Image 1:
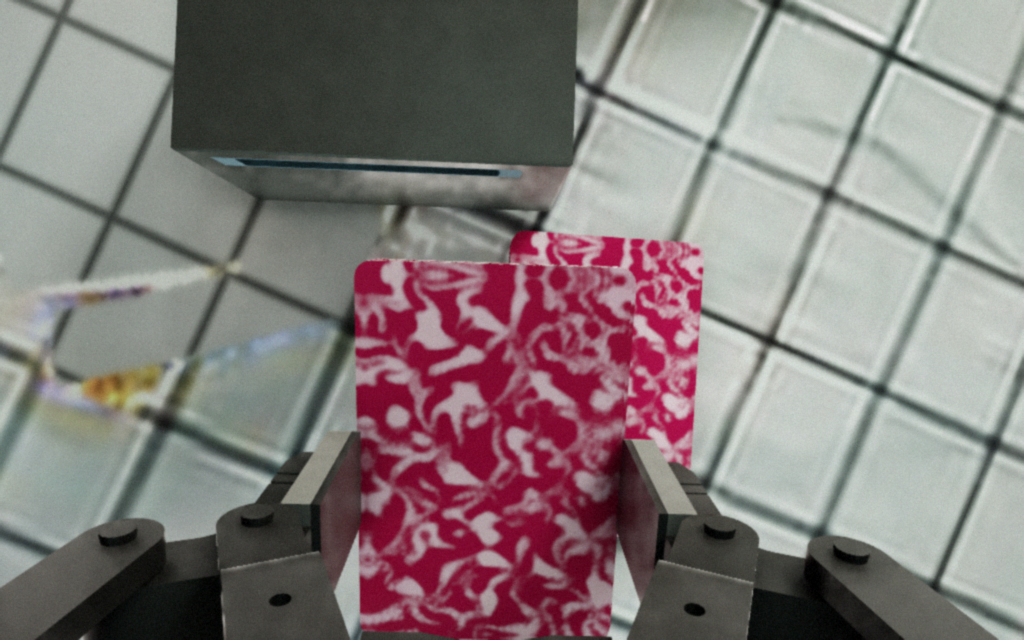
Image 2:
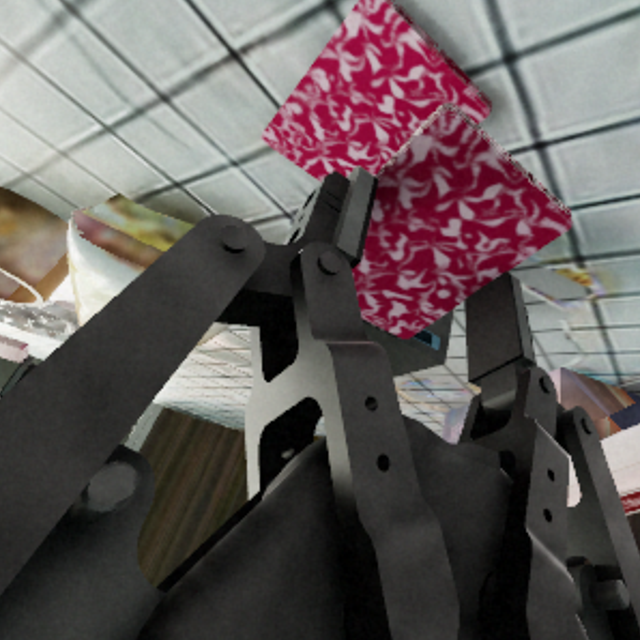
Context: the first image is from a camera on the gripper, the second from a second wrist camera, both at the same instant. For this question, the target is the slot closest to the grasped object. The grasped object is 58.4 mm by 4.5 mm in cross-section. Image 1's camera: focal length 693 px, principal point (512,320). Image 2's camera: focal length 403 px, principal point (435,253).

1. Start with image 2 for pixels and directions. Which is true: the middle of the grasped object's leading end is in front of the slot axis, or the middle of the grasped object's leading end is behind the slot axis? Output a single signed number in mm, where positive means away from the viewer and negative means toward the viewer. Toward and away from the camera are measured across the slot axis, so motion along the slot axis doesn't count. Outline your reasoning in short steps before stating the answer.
Image 2: leading end at (349,308), slot at (387,316)
Image 1: leading end at (497,261), slot at (370,167)
Let g be the gap along the axis, d the offset away from image 2's camera, and s the offset downward in image 2
s ≈ -10.7 mm
In image 2 it looks -12.6 mm out along the axis: 0.61 g + 0.79 d + 0.03 s = -12.6
In image 1 it looks 16.9 mm out along the axis: 0.97 g + 0.19 d - 0.12 s = 16.9
Solving: g = 22.6 mm, d = -33.0 mm
=> -33.0

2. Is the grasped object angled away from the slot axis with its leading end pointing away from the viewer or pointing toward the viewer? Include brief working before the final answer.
Leading end at (349,308)
50 mm back along its center line: (431,239)
If it were straight, that would be at (428,266)
The difference has a component of 17.9 px away from the viewer
At about 2.07 px/mm, that's 17.9 / 2.07 = 8.6 mm
Its tail end leans asin(8.6 / 50) = 10° that way, so its leading end points toward the viewer
=> toward
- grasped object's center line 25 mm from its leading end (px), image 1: (493,376)
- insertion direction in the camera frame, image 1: [0.04, -1.00, 0.02]
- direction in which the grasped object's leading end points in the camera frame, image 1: [0.04, -0.98, -0.22]
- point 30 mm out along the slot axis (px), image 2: (425,299)
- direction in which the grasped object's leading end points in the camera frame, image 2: [-0.67, 0.54, 0.51]
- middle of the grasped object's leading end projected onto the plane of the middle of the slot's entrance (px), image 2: (324,321)
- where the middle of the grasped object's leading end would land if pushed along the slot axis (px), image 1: (501,154)

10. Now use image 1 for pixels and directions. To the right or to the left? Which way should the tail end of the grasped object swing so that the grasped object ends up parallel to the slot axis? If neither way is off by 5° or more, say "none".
none
